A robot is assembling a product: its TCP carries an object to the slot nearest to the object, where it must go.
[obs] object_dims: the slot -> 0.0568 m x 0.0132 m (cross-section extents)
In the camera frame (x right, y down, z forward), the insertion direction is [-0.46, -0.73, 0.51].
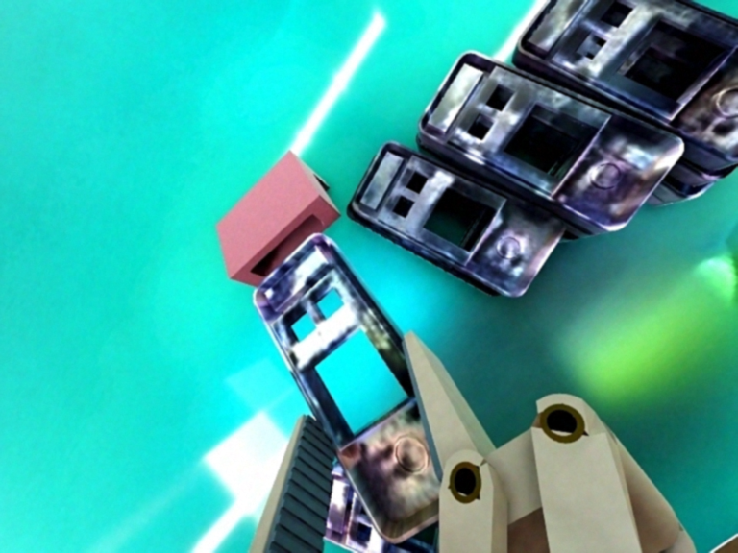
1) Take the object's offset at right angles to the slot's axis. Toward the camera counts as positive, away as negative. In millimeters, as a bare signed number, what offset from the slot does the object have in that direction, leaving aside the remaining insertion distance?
10.6
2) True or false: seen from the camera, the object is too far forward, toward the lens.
True
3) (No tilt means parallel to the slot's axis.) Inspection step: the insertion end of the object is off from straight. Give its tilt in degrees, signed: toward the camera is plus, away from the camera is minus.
10°
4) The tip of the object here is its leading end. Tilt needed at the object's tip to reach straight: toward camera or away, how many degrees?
Away, 10°
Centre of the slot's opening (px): (286,247)
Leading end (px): (289,264)
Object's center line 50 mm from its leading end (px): (336,338)
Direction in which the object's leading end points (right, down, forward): [-0.57, -0.75, 0.32]
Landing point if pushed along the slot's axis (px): (277,237)
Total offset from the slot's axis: 10.9 mm
